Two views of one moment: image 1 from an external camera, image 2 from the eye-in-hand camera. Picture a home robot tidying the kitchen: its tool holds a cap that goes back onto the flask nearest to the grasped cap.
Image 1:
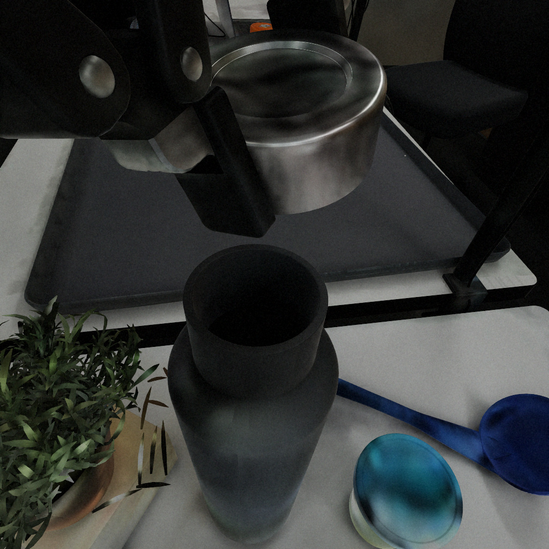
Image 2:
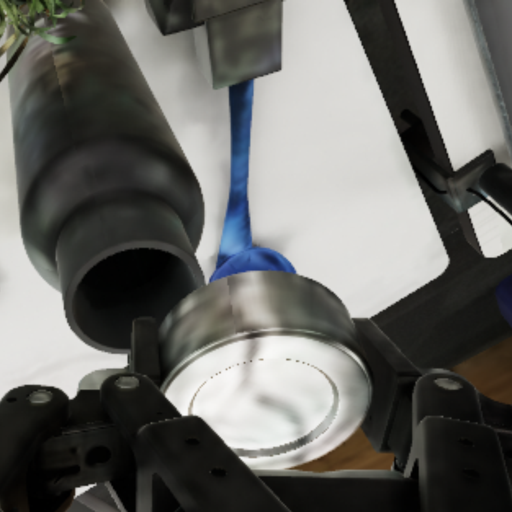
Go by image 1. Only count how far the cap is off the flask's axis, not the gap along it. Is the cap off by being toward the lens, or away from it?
Away from the lens, 27 mm.

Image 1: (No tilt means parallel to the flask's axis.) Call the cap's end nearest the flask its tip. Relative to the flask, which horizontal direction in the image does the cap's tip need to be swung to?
Left

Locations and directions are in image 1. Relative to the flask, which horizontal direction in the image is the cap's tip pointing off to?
Right

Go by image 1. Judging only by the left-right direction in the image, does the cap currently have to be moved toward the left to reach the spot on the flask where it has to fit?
Yes

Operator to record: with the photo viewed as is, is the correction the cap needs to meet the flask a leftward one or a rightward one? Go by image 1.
Leftward

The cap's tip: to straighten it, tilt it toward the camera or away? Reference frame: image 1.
Toward, by 9°.

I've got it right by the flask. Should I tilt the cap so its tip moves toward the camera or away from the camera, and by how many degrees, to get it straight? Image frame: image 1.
Tip toward the camera, 9°
